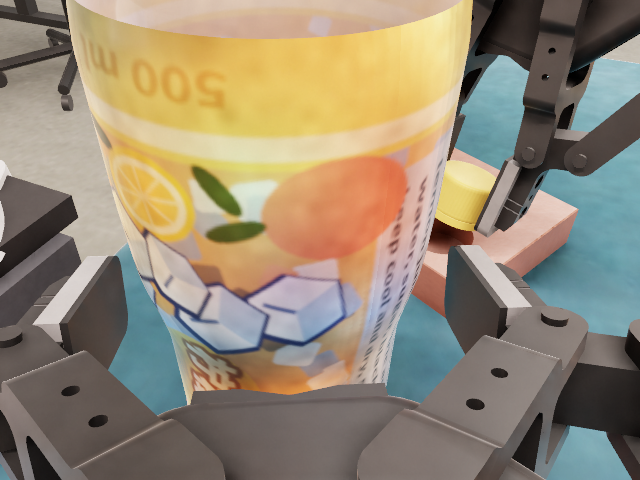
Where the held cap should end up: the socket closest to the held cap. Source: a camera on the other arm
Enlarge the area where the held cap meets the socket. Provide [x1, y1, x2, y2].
[380, 170, 530, 320]
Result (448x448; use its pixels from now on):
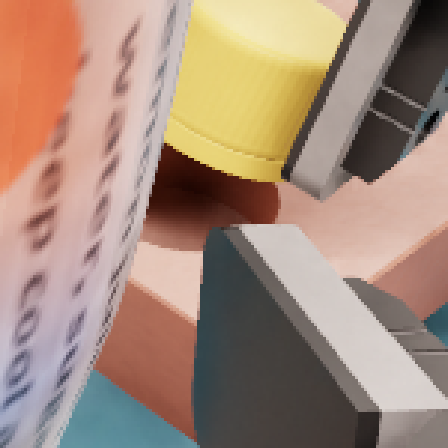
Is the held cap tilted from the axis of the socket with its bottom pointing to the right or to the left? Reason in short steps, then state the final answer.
Bottom at (224, 127)
20 mm back along its center line: (275, 17)
If it were straight, that would be at (246, 20)
The difference has a component of 28.4 px to the right
At about 6.8 px/mm, that's 28.4 / 6.8 = 4.2 mm
Its top leans asin(4.2 / 20) = 12° that way, so its bottom points to the left
Answer: left
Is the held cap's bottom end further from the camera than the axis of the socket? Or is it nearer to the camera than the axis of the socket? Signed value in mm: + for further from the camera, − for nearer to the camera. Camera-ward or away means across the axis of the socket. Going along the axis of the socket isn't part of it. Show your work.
Bottom at (224, 127), socket at (182, 189)
Gap along the axis ≈ 15.6 mm
Pushed straight in, it lands at (208, 203)
Its miss has a component of 9.4 px nearer to the camera
Scale that way ≈ 3.73 px/mm
Offset = 9.4 / 3.73 = 2.5 mm
Answer: -2.5
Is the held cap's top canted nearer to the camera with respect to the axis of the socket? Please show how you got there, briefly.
If it were straight, the held cap would be seen about 55° from end-on
It's seen about 66° from end-on
Its top leans 66 - 55 = 11° further from the camera, so its bottom points nearer to the camera
Answer: no
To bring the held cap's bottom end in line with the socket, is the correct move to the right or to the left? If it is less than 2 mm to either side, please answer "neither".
left
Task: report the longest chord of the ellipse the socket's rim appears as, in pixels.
196
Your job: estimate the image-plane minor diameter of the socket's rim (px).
117
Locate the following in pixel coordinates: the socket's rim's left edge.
(87, 171)
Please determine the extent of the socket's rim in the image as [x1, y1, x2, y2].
[86, 131, 279, 252]
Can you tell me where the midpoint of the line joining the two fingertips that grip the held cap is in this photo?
(238, 76)
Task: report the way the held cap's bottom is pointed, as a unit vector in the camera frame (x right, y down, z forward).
[-0.27, 0.81, 0.52]
